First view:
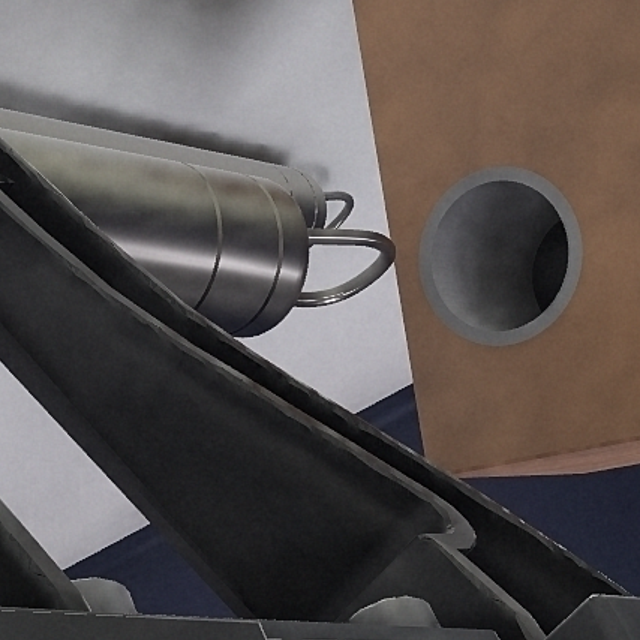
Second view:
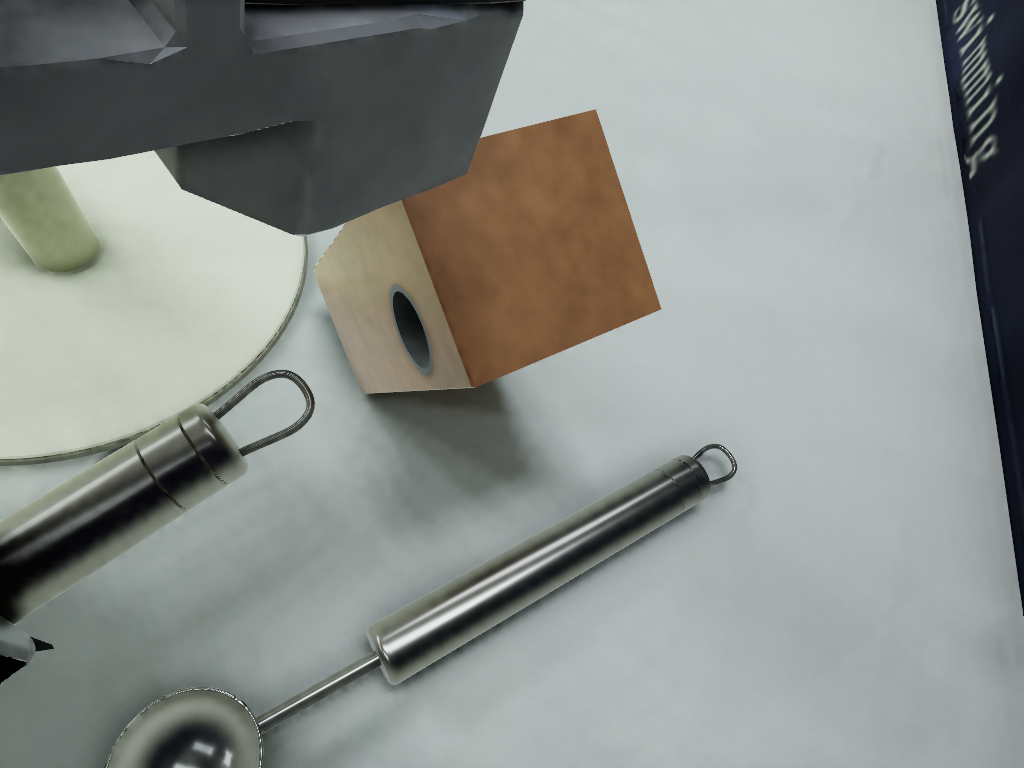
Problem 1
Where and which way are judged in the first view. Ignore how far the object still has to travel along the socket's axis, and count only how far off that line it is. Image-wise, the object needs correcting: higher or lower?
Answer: Higher

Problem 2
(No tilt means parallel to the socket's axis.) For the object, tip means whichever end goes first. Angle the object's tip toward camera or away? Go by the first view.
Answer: away

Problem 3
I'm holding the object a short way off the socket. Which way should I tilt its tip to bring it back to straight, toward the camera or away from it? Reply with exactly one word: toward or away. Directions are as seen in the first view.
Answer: away

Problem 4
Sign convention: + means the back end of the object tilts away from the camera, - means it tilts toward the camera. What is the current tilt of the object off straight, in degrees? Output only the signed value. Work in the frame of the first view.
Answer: +13

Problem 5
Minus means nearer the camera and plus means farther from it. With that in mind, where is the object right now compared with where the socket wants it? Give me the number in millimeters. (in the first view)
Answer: +1.5 mm

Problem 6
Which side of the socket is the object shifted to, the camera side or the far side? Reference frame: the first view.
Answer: The far side, 1.5 mm.

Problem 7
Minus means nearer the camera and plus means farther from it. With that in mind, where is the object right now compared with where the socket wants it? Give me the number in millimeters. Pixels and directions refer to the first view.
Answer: +1.5 mm
